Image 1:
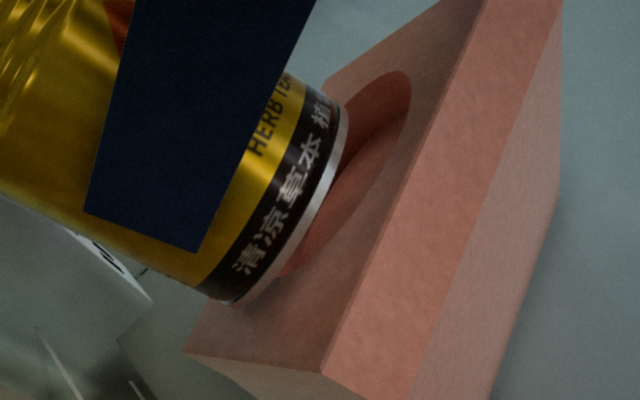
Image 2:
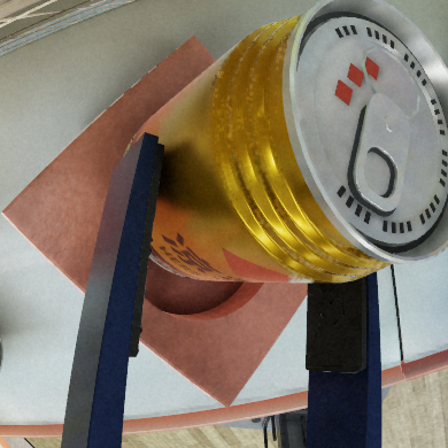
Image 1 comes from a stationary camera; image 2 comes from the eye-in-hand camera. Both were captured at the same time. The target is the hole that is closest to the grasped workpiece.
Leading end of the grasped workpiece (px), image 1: [284, 204]
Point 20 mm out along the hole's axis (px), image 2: [232, 231]
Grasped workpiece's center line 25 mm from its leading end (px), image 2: [238, 178]
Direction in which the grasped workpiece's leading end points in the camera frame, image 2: [-0.53, 0.21, 0.82]
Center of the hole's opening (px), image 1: [330, 171]
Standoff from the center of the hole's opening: 5.0 mm
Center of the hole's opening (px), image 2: [205, 231]
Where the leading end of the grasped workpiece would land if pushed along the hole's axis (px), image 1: [298, 213]
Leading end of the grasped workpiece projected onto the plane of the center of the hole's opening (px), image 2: [197, 191]
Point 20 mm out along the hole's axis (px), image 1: [272, 132]
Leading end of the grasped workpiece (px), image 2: [203, 190]
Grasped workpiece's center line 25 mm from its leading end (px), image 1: [206, 162]
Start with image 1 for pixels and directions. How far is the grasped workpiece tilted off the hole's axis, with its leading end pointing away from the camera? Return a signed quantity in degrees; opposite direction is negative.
-1
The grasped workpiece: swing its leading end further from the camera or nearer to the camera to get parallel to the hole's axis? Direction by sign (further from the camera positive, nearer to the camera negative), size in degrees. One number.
1
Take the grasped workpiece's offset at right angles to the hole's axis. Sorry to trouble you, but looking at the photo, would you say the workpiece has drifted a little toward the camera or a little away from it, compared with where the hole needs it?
away
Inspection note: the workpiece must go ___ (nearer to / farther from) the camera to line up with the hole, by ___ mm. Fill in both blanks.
Nearer to, 3.2 mm
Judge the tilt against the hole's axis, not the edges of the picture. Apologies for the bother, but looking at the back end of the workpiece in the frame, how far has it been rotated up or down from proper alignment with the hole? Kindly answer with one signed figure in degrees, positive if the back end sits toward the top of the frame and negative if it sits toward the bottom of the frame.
-4°
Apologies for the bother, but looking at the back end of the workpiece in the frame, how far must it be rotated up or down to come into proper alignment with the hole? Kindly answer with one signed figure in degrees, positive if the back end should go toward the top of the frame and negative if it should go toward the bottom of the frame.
+4°
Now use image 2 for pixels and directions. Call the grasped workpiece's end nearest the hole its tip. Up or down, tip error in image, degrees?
Down 4°
